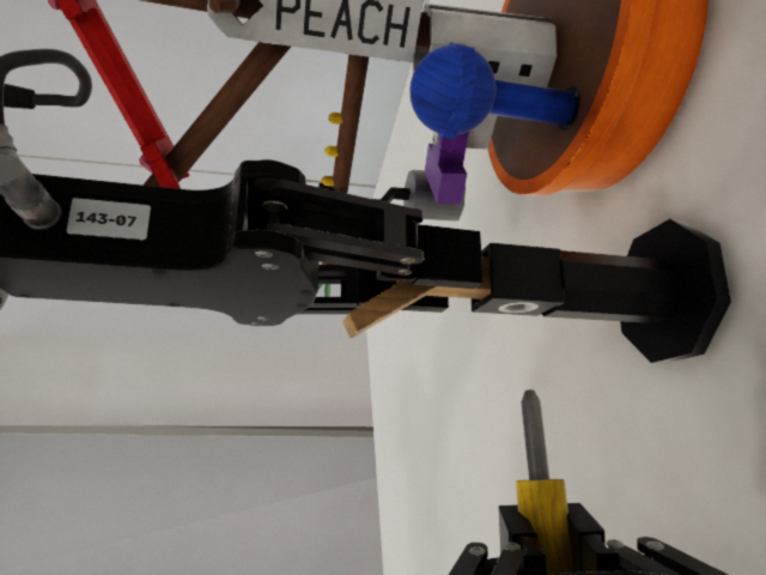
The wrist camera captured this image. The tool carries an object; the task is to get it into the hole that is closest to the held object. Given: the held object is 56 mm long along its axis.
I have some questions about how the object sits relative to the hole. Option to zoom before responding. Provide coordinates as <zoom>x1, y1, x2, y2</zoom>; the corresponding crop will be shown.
<zoom>350, 220, 640, 510</zoom>
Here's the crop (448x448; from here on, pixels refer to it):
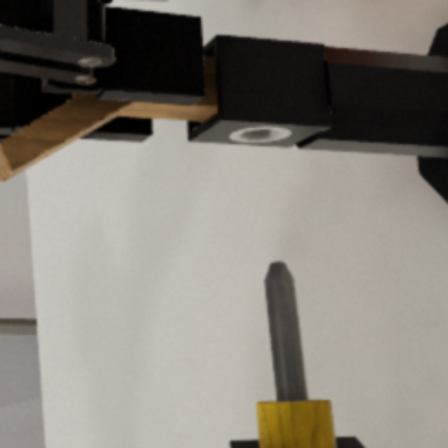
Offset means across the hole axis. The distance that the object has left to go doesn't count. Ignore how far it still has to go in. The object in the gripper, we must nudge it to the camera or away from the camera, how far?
Away from the camera, 6.0 mm.
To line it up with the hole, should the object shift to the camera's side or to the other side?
the other side
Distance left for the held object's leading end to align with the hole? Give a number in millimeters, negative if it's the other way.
1.7
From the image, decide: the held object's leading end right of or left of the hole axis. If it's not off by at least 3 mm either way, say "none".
none
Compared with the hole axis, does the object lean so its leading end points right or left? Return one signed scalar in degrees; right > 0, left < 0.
-2
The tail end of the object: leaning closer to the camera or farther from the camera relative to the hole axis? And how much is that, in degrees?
0°
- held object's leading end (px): (277, 262)
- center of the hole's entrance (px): (260, 134)
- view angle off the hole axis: 76°
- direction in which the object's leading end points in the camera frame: [-0.03, -0.95, 0.30]
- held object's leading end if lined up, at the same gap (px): (269, 265)
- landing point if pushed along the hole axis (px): (267, 127)
